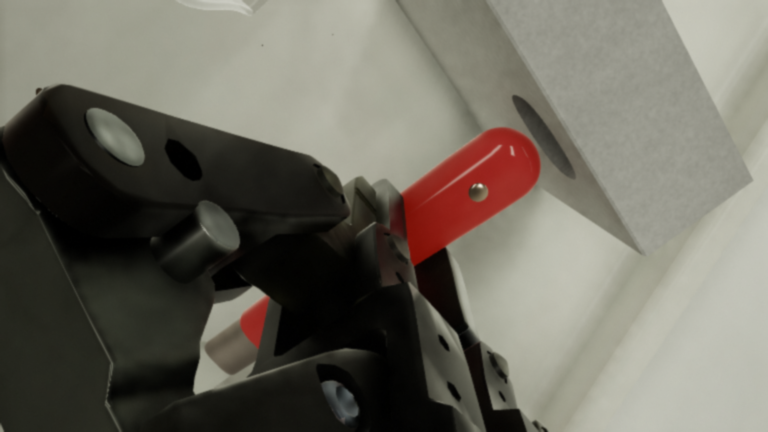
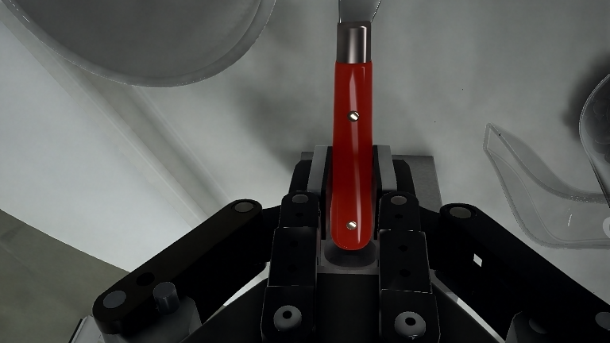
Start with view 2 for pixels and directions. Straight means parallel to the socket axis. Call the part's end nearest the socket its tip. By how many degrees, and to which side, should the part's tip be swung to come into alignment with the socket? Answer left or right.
2 degrees, left

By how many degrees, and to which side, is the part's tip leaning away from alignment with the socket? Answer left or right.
2 degrees, right

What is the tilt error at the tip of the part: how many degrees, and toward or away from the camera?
10° toward the camera

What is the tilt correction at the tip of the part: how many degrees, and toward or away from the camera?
10° away from the camera
